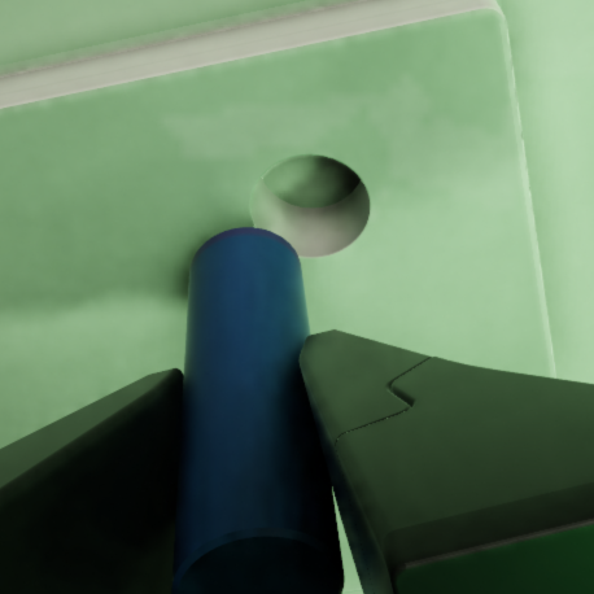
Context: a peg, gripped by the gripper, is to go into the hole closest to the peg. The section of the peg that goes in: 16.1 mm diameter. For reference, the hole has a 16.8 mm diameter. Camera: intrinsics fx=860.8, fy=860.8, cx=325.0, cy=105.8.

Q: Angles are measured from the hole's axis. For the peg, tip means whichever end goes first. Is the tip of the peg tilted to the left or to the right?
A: The tip is tilted to the left.
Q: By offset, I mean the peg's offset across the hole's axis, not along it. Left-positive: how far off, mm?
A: 8 mm
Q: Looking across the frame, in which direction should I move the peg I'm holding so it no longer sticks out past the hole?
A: To the right.
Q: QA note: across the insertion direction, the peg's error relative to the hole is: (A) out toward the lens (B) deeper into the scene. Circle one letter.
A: B
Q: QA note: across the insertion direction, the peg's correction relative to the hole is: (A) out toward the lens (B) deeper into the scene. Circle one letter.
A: A
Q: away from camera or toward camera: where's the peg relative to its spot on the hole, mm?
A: away from camera, 10 mm
